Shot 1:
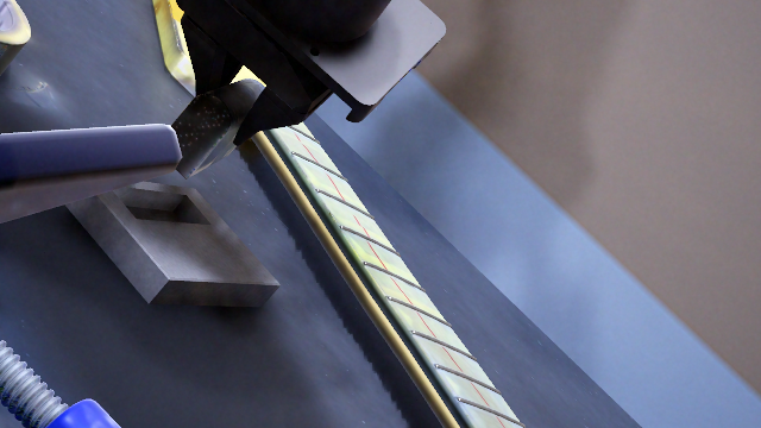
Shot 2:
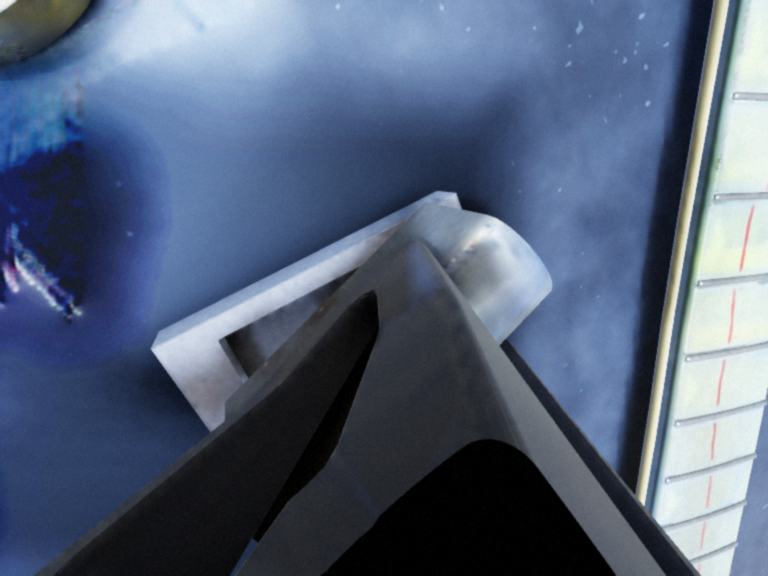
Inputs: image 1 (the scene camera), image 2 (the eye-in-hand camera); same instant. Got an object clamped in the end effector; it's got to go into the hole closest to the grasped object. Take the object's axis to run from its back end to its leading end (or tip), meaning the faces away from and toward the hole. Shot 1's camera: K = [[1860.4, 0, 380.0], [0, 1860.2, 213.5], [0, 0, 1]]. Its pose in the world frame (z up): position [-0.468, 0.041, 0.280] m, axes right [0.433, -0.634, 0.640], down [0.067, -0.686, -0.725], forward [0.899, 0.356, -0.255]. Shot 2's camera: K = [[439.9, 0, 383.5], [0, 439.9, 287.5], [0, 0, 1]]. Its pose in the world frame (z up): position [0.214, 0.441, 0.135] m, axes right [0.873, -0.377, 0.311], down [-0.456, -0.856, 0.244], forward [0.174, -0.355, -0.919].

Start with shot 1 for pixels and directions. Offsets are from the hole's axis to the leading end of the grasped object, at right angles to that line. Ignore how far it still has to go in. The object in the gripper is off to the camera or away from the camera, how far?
Away from the camera, 3.3 mm.

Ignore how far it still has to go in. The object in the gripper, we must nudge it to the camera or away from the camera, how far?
To the camera, 3.3 mm.

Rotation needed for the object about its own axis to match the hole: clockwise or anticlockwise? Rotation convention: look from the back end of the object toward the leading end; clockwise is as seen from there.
clockwise

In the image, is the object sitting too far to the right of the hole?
No

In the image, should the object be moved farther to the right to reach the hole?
Yes
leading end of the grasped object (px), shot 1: [192, 153]
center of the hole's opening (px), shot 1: [162, 206]
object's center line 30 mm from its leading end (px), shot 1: [235, 102]
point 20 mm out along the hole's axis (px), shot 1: [190, 173]
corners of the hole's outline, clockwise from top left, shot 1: [106, 184], [186, 195], [214, 226], [136, 218]
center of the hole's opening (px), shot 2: [337, 316]
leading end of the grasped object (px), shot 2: [354, 328]
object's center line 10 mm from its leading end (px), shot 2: [365, 344]
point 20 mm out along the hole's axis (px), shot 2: [354, 341]
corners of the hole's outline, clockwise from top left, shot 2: [215, 341], [419, 235], [443, 295], [253, 400]
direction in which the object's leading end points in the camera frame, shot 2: [-0.31, -0.26, 0.92]
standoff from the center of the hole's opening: 26.4 mm
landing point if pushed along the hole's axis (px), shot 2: [331, 298]
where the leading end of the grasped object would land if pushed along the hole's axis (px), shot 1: [155, 197]

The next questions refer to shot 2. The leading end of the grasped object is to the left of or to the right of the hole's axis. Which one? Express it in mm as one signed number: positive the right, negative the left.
-1.7

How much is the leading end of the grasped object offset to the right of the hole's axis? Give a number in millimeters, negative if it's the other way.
-1.7
